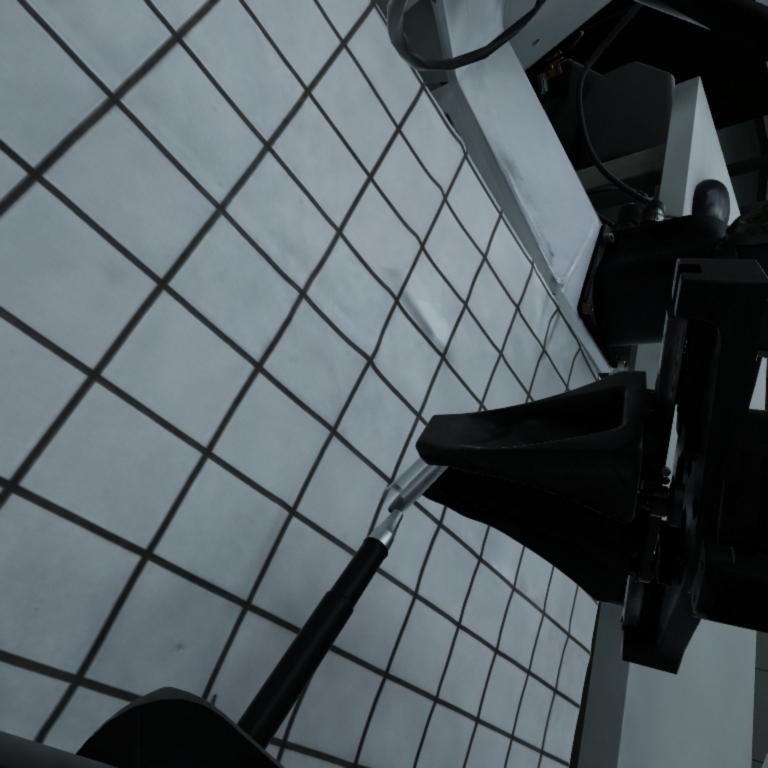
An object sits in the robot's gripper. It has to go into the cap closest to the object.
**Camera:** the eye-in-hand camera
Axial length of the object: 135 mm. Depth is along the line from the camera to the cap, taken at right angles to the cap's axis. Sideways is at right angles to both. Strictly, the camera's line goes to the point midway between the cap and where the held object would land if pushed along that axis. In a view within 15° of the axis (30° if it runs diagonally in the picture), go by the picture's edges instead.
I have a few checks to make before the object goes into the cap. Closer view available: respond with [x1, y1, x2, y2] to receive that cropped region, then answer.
[310, 460, 440, 590]
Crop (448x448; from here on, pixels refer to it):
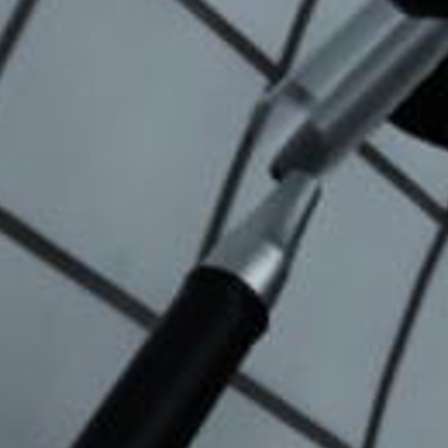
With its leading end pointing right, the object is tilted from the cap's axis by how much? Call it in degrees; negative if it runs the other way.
-9
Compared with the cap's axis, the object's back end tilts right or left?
Right
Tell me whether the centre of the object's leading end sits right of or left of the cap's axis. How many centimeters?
0.37 cm right
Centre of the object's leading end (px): [305, 182]
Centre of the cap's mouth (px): [289, 142]
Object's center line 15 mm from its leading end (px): [229, 297]
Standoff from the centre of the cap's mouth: 0.10 cm
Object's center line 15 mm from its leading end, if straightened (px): [210, 279]
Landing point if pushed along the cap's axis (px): [311, 176]
